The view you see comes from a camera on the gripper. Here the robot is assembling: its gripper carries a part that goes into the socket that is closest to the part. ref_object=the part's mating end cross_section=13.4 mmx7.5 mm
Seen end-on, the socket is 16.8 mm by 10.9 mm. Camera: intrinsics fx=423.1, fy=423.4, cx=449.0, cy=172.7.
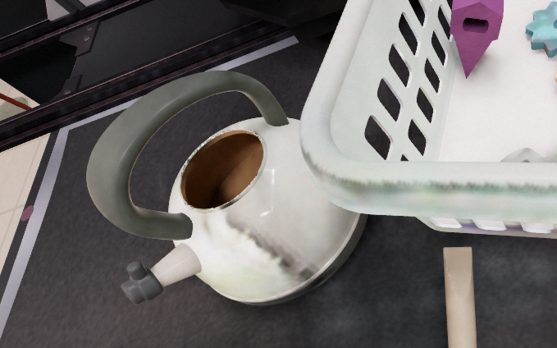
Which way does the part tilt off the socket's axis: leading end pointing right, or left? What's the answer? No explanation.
left

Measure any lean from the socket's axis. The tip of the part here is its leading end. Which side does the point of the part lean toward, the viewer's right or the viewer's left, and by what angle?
The viewer's left, 7°

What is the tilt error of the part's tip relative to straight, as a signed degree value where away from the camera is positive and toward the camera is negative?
-5°

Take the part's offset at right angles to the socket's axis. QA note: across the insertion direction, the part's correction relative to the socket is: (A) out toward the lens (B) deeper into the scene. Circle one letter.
B

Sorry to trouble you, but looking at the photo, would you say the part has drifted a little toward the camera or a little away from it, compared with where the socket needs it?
toward

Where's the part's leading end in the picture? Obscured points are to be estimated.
(457, 247)

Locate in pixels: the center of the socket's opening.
(475, 25)

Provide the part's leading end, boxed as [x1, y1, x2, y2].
[442, 246, 472, 248]

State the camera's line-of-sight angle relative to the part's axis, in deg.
76 deg

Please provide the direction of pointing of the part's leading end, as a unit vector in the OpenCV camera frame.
[-0.05, -0.91, 0.41]

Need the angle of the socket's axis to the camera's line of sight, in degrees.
41 deg

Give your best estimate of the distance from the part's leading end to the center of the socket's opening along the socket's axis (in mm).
150 mm

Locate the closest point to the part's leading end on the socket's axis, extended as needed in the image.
(458, 249)

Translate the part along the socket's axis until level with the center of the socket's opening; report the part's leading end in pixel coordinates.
(475, 23)

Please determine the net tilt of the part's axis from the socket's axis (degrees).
9 deg
